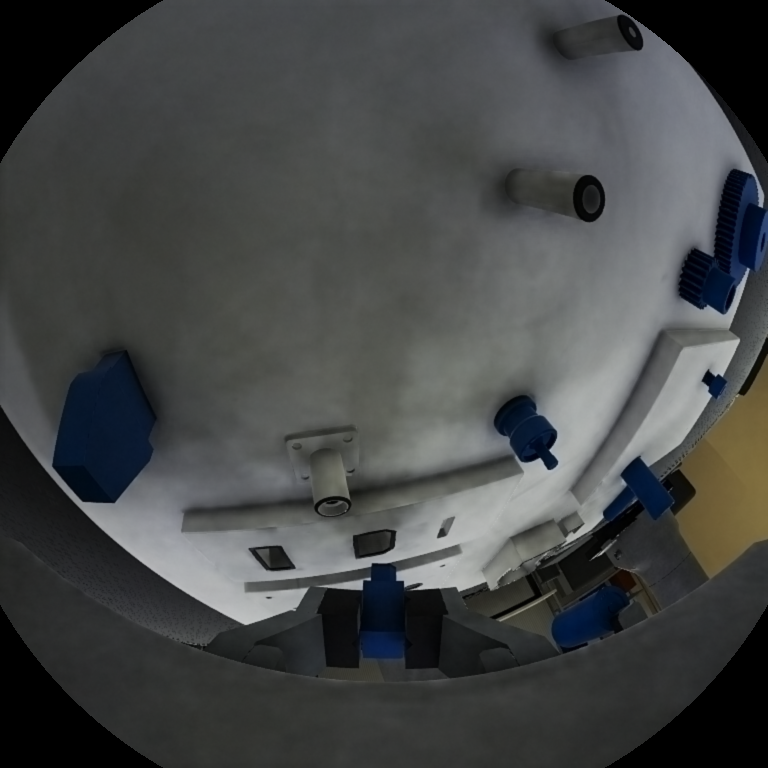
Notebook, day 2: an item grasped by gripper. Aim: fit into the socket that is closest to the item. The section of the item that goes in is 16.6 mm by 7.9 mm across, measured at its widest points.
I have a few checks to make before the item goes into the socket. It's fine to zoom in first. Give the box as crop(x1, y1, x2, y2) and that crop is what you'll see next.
crop(290, 480, 480, 670)
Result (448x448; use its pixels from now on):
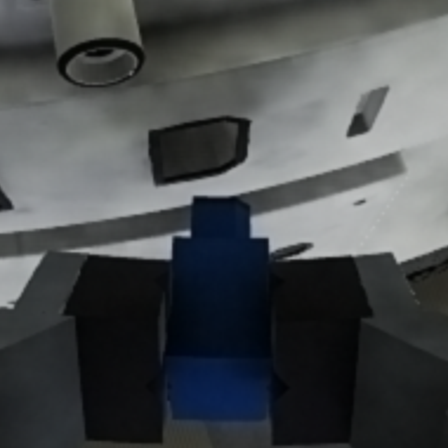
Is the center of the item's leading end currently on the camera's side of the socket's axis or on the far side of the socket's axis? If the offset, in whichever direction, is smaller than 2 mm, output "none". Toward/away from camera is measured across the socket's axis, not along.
none
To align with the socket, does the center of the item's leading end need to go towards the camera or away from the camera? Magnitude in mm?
towards, 0.4 mm
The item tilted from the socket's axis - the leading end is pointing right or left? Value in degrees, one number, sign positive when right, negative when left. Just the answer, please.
+13
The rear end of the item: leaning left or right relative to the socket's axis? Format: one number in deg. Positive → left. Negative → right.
+13
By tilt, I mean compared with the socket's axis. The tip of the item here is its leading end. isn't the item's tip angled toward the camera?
no
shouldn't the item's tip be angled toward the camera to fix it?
yes
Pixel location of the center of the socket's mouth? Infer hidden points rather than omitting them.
[200, 152]
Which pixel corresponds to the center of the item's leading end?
[221, 231]
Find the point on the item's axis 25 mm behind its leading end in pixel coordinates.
[218, 381]
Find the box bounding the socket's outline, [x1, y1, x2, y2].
[159, 121, 239, 181]
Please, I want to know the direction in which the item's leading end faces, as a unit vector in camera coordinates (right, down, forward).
[0.01, -0.30, 0.96]
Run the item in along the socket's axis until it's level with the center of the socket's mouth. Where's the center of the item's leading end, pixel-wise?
[199, 153]
